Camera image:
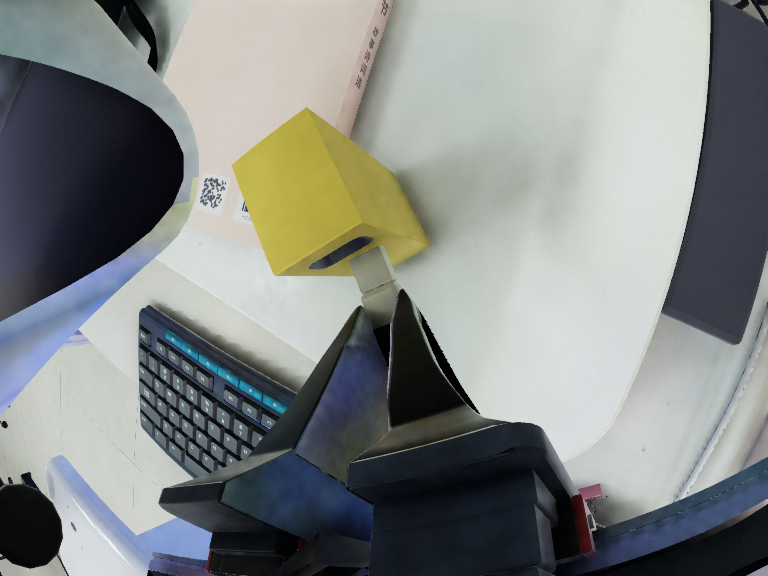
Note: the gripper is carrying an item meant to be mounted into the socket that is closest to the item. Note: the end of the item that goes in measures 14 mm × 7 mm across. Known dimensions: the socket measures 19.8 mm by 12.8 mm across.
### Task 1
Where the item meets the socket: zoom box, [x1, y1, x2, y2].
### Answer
[280, 220, 430, 370]
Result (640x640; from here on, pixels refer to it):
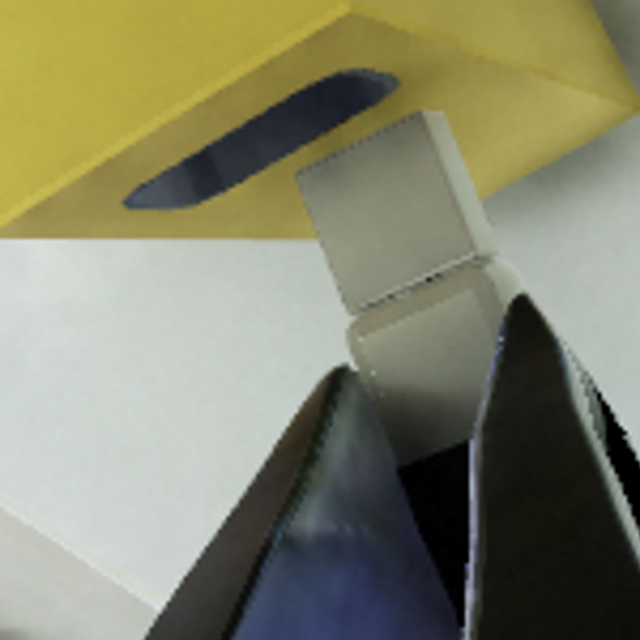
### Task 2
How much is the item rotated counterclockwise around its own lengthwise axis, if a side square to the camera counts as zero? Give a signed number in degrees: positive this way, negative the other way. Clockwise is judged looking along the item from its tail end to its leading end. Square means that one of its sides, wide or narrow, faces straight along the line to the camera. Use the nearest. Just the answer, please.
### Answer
+22.8
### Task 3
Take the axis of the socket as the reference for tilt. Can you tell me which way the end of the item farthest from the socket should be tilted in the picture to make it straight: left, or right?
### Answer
Right
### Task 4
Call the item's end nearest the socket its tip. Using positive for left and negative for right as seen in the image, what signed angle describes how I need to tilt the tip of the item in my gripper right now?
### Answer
4.0°
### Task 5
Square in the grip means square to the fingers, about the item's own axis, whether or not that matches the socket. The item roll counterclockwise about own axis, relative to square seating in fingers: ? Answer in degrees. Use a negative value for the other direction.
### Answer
+0.5
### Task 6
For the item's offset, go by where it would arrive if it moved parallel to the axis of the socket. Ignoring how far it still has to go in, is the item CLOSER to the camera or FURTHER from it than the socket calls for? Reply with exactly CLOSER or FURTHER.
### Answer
FURTHER
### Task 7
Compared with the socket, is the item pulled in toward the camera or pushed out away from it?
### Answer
Pushed out
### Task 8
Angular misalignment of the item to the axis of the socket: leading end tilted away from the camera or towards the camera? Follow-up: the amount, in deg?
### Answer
0.9° towards
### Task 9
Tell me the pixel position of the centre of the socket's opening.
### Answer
(262, 143)
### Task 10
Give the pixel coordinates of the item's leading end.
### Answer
(367, 141)
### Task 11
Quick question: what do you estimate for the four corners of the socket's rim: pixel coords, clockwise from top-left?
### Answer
(117, 202), (337, 70), (402, 86), (197, 206)
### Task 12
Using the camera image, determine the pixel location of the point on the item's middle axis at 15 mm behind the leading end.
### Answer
(438, 322)
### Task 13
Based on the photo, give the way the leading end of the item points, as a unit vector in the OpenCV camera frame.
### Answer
[-0.36, -0.92, 0.11]
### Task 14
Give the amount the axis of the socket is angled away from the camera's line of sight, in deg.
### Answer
75.5
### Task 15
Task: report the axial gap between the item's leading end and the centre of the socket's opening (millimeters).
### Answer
3
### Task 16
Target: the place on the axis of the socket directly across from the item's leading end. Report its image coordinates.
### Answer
(275, 172)
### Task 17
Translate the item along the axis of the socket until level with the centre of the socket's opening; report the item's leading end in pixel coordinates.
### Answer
(353, 112)
